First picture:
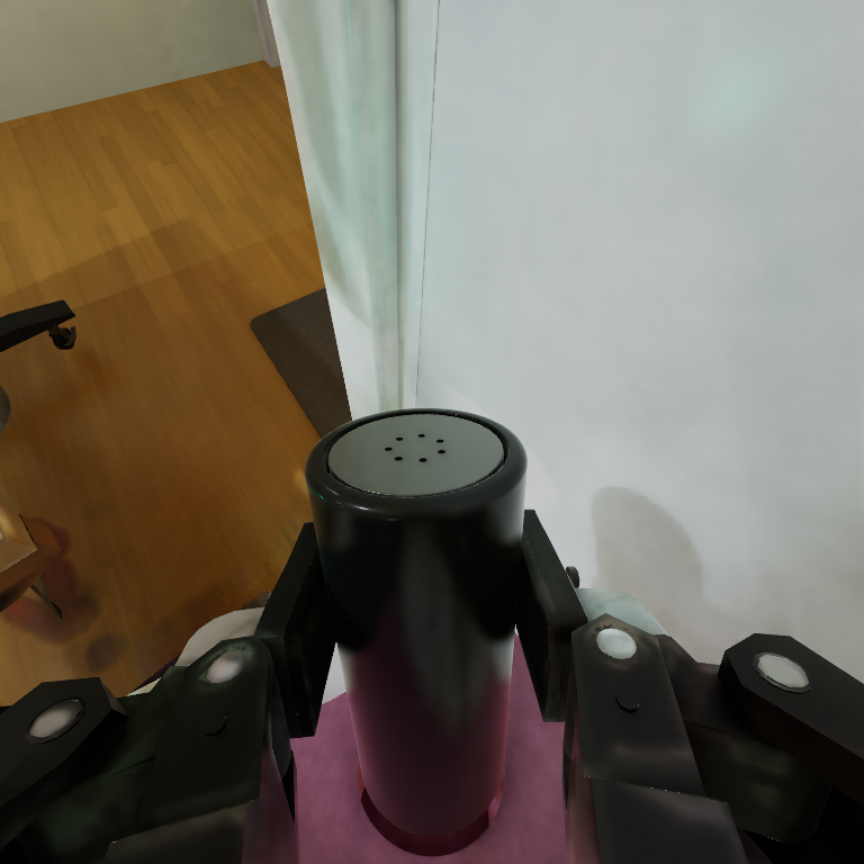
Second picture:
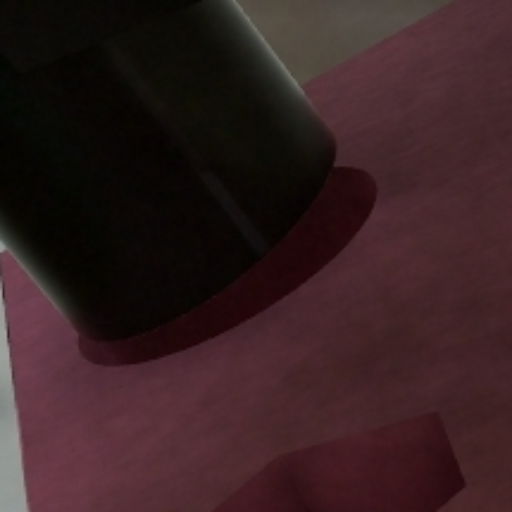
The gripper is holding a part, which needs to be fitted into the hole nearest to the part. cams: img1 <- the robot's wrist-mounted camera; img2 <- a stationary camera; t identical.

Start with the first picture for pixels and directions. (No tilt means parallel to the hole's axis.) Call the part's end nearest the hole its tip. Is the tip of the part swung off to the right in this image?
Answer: Yes.
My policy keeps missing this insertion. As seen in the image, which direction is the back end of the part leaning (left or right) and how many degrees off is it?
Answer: Left, 6 degrees
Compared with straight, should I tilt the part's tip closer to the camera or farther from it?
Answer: Farther from the camera.
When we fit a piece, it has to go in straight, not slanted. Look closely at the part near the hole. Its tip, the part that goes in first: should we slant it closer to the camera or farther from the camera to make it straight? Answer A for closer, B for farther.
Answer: B
